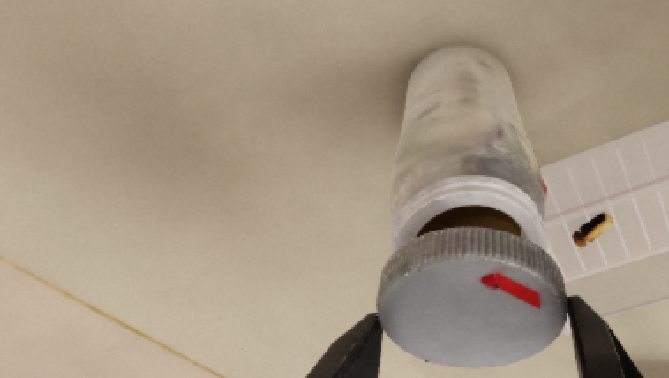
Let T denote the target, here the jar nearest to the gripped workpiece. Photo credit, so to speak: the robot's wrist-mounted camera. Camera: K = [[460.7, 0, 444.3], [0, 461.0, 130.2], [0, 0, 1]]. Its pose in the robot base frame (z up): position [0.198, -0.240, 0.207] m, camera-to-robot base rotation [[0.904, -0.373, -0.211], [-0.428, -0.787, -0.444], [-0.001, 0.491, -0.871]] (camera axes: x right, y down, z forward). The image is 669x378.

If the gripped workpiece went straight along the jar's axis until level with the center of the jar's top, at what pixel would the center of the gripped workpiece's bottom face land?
(469, 267)
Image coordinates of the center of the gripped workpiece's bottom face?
(470, 290)
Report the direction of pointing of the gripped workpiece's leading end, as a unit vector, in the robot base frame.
[0.08, 0.07, -0.99]
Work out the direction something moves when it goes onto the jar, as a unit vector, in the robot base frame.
[0.00, 0.00, -1.00]
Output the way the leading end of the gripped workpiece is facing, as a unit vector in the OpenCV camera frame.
[0.04, -0.57, 0.82]
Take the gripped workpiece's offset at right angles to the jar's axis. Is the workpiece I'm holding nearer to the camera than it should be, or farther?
It's farther than it should be.
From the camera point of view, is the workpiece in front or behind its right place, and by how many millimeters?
Behind, 6 mm
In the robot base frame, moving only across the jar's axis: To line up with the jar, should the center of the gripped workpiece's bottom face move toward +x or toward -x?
+x
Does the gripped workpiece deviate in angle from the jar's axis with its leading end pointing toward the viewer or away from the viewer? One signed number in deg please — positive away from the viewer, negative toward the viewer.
-5
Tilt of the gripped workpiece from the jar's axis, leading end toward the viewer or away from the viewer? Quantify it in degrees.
5° toward
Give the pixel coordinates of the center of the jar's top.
(468, 253)
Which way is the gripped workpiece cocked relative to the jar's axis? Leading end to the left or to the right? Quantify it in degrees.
3° right
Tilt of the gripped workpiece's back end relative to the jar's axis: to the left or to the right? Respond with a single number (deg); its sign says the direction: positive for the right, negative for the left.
-3
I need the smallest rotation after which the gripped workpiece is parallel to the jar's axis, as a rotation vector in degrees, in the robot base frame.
[-4, 5, 0]
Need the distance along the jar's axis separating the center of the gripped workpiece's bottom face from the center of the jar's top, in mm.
8
